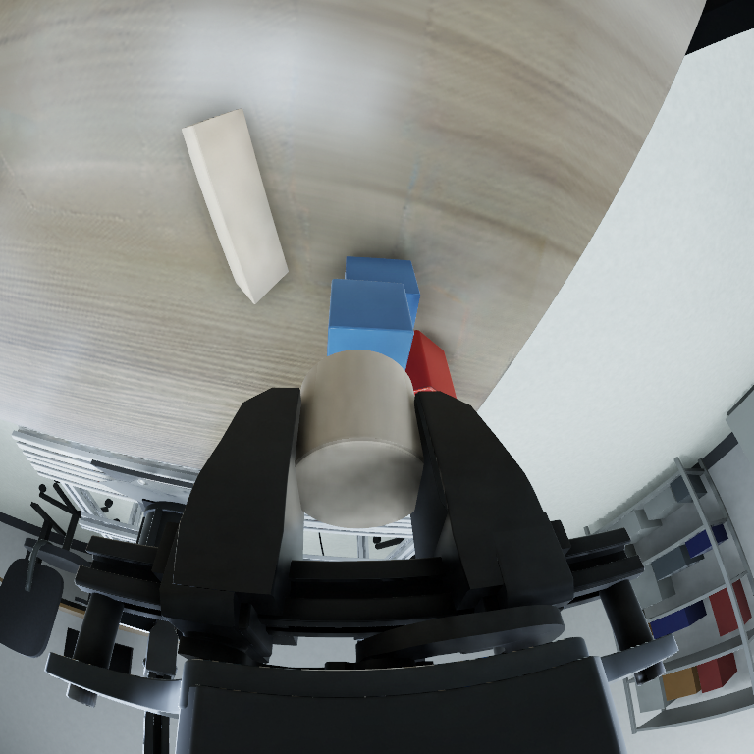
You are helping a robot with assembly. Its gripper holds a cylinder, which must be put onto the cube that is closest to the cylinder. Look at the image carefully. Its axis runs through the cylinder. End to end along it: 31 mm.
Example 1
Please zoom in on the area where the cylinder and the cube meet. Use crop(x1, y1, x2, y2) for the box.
crop(180, 160, 580, 560)
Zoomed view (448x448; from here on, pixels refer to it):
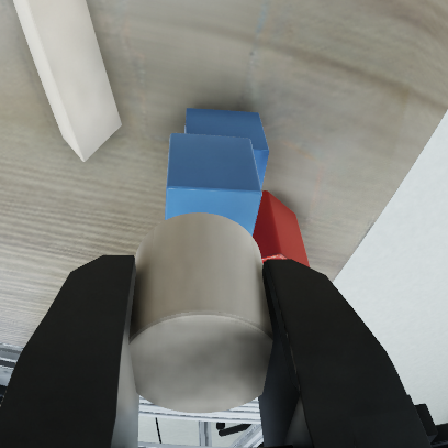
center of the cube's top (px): (209, 227)
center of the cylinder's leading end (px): (198, 265)
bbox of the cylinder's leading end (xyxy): [135, 210, 260, 311]
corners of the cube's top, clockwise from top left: (165, 186), (263, 192), (247, 261), (162, 258)
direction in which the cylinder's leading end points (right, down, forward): [-0.06, -0.57, 0.82]
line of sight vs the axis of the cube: 43°
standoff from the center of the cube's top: 27 mm
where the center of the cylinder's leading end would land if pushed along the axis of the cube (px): (196, 192)
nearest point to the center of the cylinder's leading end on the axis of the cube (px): (214, 299)
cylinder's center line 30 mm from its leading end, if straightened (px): (202, 384)

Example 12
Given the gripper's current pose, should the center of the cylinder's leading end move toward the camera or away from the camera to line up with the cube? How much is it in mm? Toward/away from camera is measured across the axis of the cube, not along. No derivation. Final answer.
away, 13 mm

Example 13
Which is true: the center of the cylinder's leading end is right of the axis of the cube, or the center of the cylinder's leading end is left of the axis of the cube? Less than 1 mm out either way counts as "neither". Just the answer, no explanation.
left

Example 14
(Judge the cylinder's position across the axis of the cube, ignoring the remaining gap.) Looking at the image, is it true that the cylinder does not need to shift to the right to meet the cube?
No

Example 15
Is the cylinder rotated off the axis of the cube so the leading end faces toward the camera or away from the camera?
away

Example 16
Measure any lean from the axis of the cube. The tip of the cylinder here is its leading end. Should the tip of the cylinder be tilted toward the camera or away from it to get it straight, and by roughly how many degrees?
Toward the camera, 11°
